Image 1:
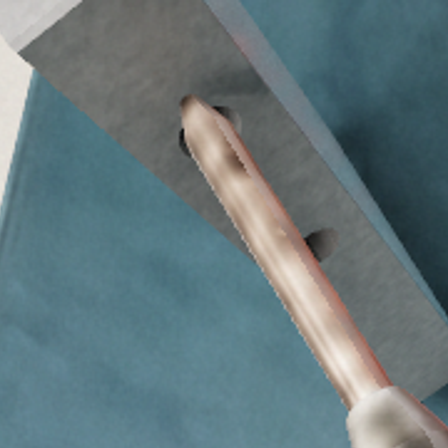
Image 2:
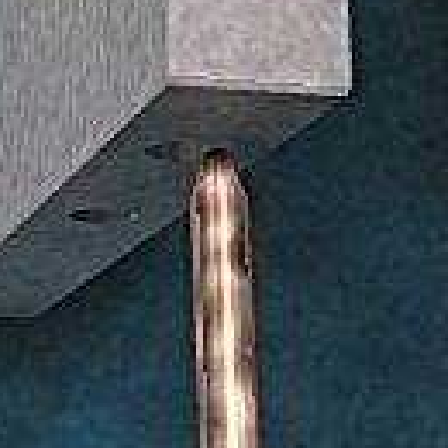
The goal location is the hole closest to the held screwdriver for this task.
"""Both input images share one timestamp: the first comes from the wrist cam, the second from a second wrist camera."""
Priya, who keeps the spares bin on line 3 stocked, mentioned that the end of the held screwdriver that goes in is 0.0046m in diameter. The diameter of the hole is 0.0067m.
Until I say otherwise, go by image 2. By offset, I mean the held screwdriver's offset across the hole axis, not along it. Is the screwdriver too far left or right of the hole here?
right
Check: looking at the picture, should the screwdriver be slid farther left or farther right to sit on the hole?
Farther left
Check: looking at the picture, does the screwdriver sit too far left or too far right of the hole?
Too far right
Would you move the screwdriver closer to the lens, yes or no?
No
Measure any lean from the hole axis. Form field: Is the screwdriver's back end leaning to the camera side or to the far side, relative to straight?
The back end leans 5° to the camera side.
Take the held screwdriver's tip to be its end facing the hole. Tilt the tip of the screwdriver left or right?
Right
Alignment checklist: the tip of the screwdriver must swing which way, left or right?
right
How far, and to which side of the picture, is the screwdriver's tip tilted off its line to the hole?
2° to the left
